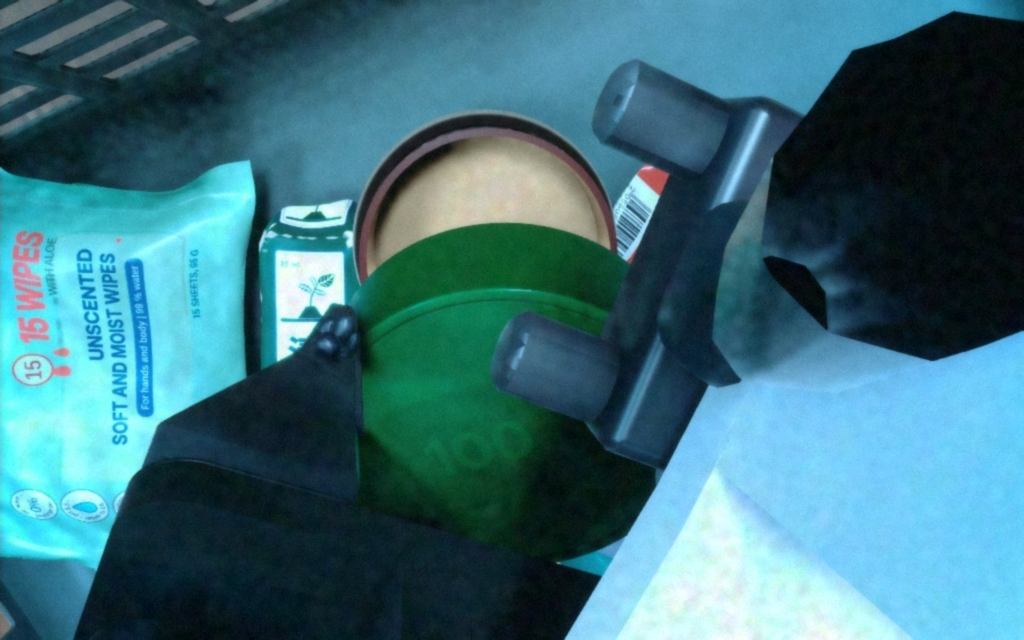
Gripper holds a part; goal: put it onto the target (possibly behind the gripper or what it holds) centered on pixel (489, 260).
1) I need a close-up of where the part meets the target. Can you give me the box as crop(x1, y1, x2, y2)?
crop(140, 0, 740, 600)
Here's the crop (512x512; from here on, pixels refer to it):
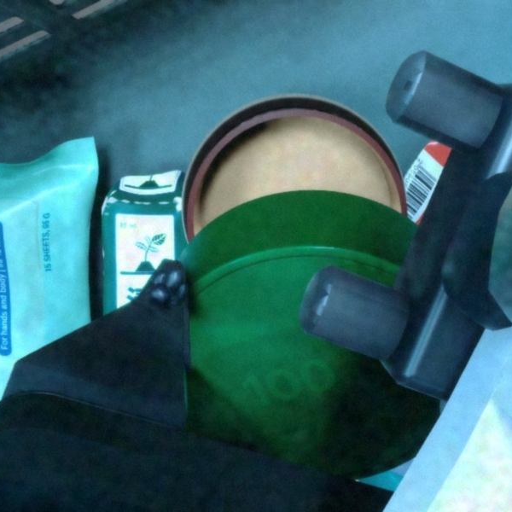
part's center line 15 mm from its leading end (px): (312, 362)

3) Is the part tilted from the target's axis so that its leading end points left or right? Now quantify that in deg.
4° right

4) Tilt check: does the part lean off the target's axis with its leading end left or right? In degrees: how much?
4° right

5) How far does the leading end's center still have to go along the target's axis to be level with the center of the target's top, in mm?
Hard to tell when looking along the axis: probably 29 to 52 mm. A side view would help.
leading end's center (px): (313, 318)
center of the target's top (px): (298, 222)

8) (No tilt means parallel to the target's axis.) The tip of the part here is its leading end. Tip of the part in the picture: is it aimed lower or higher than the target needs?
higher

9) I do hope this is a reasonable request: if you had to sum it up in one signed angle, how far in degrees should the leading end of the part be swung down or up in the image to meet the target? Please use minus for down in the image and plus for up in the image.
-22°

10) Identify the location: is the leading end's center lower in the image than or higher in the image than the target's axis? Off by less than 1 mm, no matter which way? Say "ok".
lower
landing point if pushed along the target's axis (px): (306, 282)

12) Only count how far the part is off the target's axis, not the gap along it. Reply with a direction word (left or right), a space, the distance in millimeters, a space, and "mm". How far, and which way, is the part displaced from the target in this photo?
right 2.1 mm
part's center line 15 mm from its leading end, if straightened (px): (318, 337)
